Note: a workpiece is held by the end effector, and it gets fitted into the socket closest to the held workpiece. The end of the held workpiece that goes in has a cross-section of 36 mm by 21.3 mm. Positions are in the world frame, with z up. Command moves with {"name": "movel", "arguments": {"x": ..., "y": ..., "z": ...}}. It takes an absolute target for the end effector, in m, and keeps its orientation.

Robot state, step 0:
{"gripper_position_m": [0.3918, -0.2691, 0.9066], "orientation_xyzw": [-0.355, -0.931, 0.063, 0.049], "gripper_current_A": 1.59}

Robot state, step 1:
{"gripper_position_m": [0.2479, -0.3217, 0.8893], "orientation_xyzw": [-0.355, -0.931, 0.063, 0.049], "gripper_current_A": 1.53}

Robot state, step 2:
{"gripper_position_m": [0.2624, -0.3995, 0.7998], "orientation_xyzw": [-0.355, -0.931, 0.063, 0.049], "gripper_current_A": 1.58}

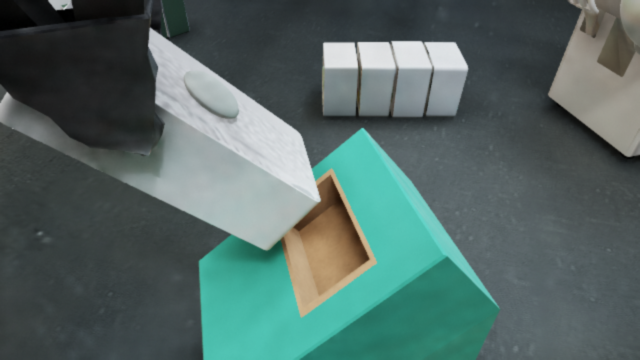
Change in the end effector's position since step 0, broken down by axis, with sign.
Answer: [-0.1294, -0.1304, -0.1068]
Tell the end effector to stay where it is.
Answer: {"name": "movel", "arguments": {"x": 0.2624, "y": -0.3995, "z": 0.7998}}
